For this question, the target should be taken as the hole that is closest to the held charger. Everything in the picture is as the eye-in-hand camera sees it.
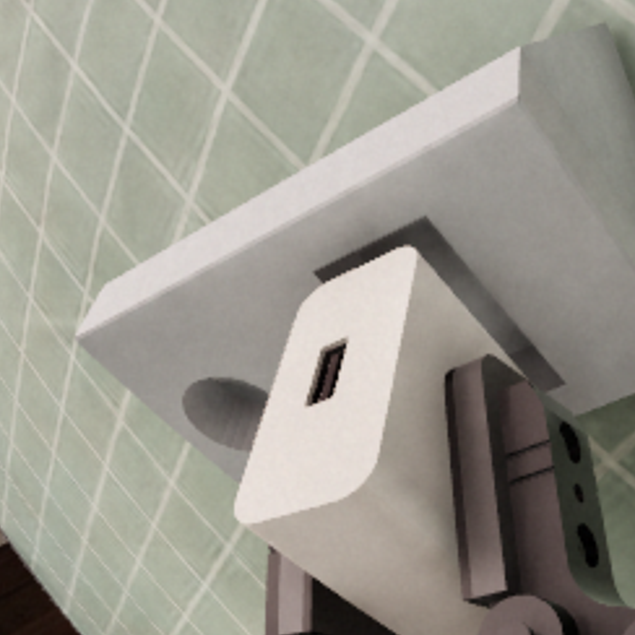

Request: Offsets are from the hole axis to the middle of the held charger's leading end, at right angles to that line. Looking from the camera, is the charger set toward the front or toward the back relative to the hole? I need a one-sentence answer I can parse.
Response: It is set toward the front.
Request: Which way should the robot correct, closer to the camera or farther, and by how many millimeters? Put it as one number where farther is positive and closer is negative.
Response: +3.2 mm
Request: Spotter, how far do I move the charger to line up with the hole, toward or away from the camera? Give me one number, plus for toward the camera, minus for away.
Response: -3.2 mm
